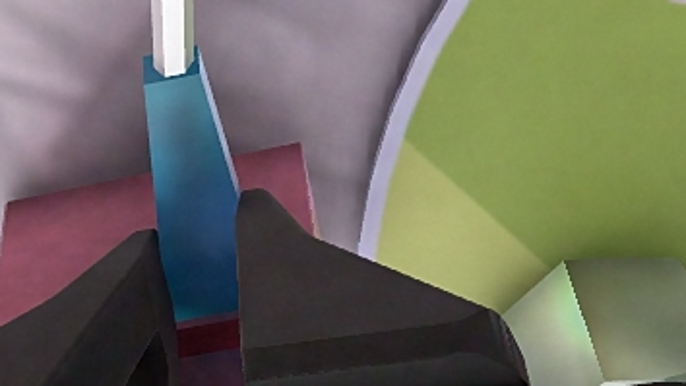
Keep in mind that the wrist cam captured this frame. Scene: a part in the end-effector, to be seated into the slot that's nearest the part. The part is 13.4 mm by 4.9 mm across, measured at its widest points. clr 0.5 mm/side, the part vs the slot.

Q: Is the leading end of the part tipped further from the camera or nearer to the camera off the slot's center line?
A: Further
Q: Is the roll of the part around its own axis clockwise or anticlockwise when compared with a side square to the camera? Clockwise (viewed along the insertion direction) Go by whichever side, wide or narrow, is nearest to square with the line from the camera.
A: Clockwise
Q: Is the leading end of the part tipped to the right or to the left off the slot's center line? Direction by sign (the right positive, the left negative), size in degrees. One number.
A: -3
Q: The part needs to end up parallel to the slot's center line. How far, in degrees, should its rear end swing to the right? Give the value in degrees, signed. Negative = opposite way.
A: -3
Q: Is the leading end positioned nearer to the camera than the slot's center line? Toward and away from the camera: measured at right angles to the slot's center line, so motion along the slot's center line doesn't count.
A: No
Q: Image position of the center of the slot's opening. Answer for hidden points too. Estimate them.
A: [224, 335]
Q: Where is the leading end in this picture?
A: [217, 303]
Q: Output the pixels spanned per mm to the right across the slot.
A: 7.8
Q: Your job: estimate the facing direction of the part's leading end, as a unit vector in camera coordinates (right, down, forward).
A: [0.18, 0.65, 0.74]
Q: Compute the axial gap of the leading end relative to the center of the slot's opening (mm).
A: 2.3 mm
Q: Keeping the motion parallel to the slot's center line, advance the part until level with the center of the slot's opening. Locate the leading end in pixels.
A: [220, 317]
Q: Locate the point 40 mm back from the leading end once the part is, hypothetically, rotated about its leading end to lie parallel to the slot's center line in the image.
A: [145, 35]
